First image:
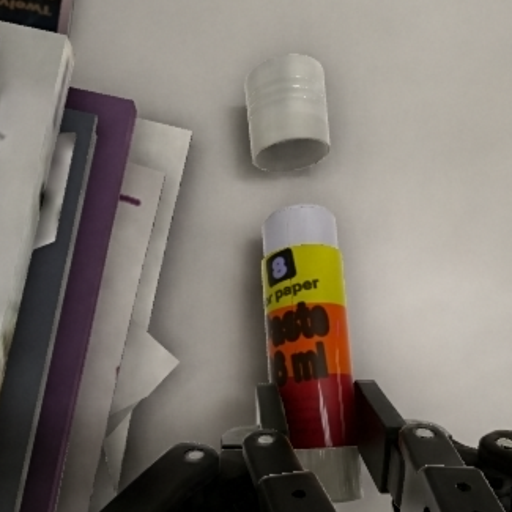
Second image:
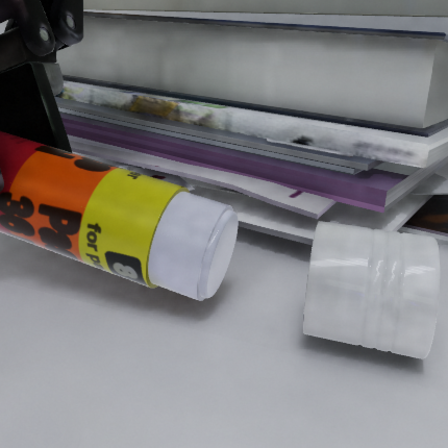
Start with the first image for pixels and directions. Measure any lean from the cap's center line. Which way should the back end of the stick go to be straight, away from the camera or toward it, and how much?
Away from the camera, 8 degrees.

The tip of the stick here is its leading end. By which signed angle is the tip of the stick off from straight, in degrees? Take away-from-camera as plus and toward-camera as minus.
+8°

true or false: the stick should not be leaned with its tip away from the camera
true

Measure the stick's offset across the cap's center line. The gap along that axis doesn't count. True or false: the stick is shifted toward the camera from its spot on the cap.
True

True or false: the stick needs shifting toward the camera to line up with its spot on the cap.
False

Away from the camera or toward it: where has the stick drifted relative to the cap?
Toward it
